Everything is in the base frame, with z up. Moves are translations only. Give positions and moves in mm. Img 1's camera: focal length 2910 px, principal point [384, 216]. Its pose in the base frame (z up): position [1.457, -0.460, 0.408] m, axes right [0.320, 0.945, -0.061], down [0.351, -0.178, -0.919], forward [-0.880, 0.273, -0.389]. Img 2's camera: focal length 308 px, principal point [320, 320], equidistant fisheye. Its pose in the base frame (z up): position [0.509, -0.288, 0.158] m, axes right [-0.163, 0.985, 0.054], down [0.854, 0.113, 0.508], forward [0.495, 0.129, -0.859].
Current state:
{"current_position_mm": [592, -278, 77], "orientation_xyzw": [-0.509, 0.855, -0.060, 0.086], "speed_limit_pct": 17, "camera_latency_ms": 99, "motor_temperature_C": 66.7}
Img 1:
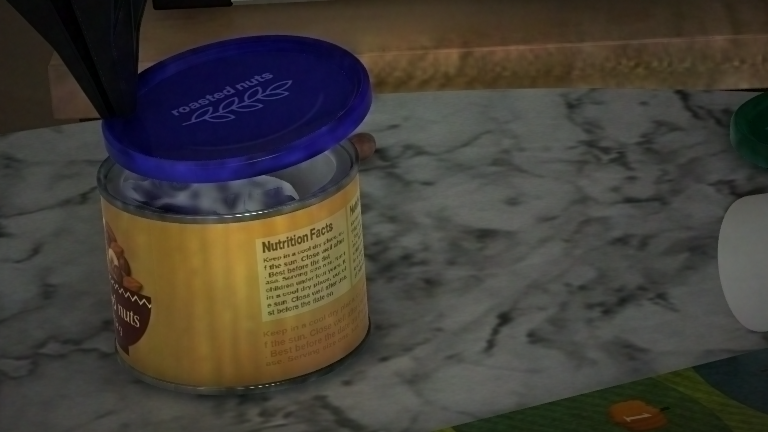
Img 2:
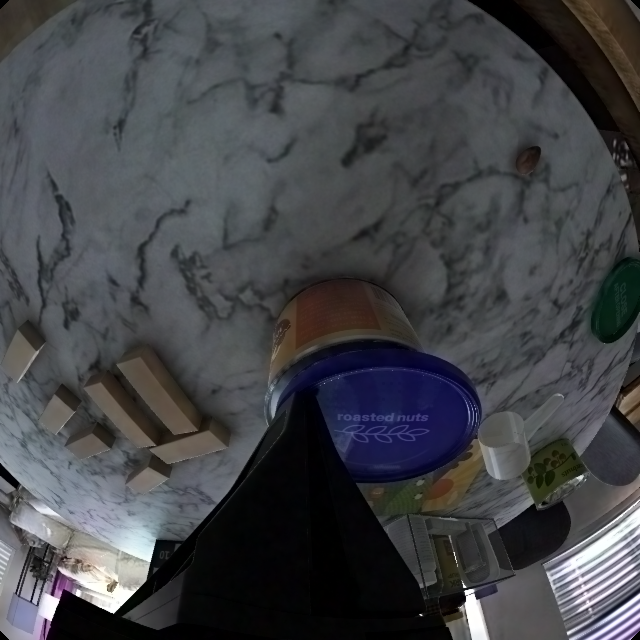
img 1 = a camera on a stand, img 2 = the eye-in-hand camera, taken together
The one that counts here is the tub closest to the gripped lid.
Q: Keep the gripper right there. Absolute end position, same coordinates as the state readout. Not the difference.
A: [592, -278, 77]

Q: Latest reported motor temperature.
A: 66.7 C
